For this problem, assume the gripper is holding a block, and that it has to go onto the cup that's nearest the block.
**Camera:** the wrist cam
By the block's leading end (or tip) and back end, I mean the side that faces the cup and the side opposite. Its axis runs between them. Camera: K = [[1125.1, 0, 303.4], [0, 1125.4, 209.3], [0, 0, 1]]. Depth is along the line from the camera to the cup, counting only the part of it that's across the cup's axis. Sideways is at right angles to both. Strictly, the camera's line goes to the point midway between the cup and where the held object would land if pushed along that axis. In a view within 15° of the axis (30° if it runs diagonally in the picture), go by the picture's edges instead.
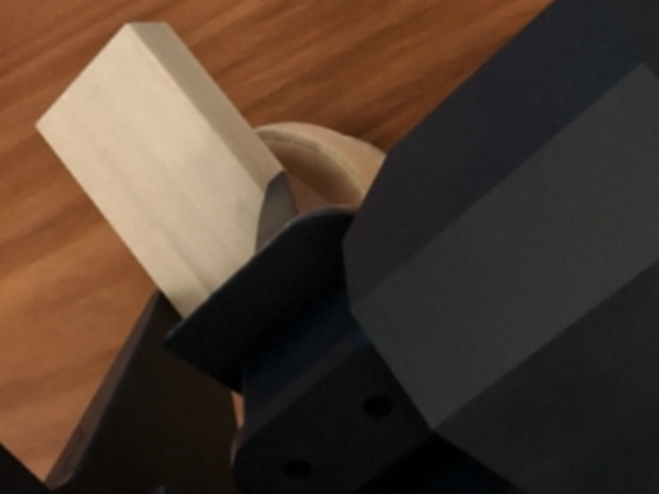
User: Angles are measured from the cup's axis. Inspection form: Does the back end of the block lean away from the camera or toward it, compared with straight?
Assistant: The back end leans 9.9° away from the camera.
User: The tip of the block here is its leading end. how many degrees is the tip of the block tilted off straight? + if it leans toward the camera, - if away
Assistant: +9.9°
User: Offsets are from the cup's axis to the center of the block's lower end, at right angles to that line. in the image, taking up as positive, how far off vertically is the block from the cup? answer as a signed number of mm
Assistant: +0.6 mm
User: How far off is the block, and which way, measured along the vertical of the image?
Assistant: 0.6 mm toward the top
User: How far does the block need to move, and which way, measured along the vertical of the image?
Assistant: 0.6 mm toward the bottom
